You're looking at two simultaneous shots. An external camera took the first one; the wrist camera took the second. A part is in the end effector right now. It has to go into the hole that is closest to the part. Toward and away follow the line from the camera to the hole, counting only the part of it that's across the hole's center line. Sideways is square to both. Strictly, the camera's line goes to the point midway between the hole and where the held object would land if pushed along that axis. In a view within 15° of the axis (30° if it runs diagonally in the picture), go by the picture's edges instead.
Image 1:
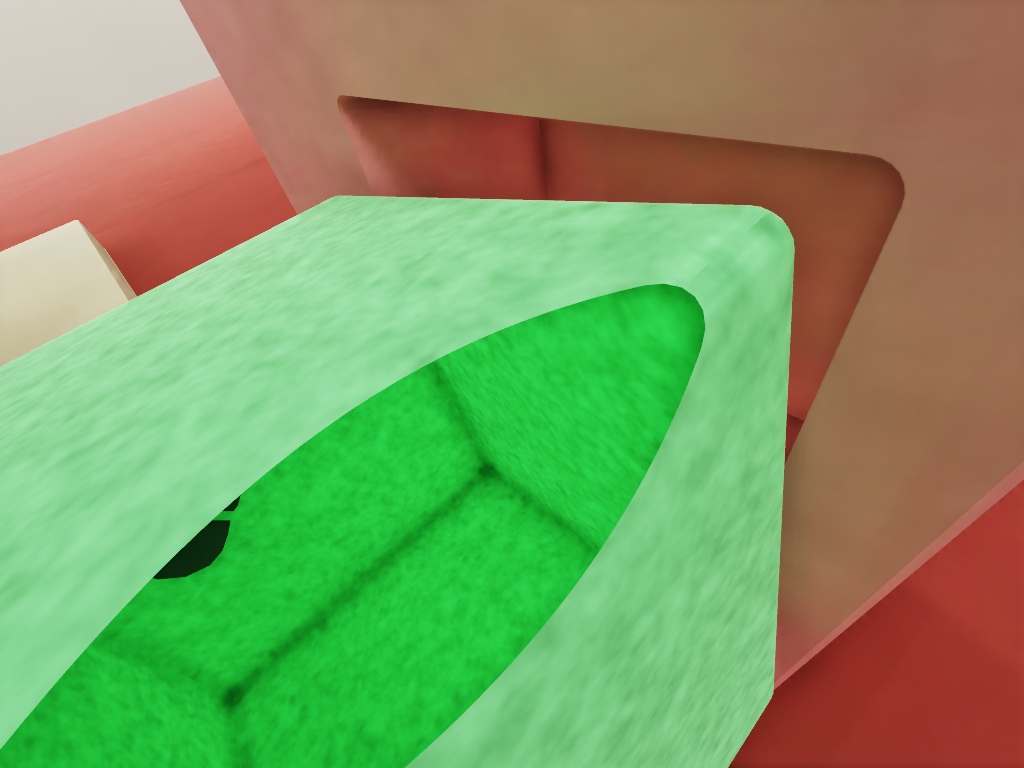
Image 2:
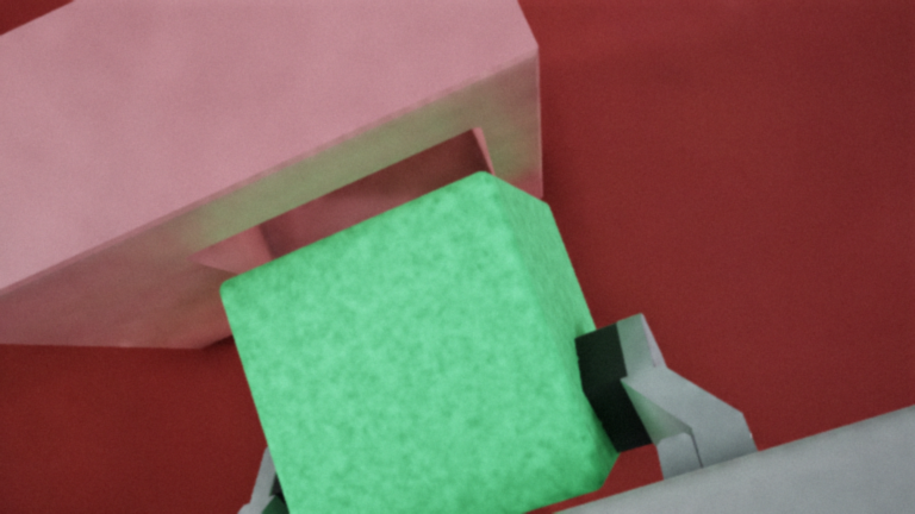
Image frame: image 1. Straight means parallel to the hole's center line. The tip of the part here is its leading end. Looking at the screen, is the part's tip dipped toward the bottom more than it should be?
Yes
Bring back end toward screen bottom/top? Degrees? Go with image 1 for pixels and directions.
Toward screen bottom, 2°
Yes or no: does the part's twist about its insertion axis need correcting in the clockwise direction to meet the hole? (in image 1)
Yes
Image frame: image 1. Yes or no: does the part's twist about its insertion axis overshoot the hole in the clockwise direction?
No
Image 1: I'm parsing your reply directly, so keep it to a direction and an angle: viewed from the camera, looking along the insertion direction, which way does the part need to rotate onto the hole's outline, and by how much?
clockwise 12°
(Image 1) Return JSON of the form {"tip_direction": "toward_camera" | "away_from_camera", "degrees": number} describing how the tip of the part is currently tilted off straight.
{"tip_direction": "toward_camera", "degrees": 3}
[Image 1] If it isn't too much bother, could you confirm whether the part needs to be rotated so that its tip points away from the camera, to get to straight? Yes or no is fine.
Yes
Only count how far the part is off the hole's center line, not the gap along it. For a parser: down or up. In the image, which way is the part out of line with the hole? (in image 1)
down
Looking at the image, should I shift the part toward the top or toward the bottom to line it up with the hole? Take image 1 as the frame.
Shift it toward the top of the image.
